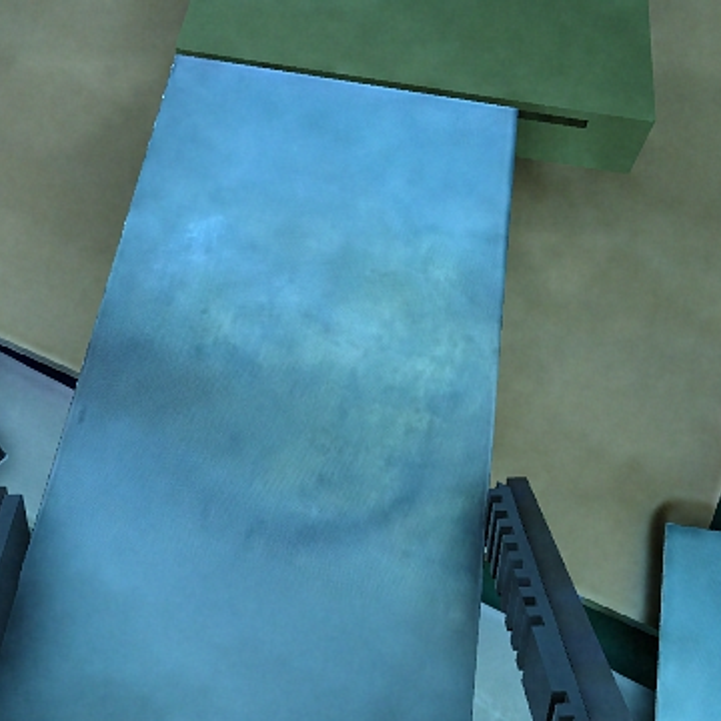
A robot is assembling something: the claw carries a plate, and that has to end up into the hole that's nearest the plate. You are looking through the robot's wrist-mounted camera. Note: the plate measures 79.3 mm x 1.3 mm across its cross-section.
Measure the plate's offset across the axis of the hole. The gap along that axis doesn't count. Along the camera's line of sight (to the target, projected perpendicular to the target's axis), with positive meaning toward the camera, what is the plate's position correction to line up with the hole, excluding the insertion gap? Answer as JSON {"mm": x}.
{"mm": -5}

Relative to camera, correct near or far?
Far

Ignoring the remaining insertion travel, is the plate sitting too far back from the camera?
No.

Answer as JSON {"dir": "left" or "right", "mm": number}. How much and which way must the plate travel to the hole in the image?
{"dir": "right", "mm": 17}

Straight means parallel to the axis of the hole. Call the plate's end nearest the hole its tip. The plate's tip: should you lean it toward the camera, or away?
away

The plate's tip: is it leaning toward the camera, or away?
toward

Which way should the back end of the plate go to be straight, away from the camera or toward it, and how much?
Toward the camera, 4 degrees.
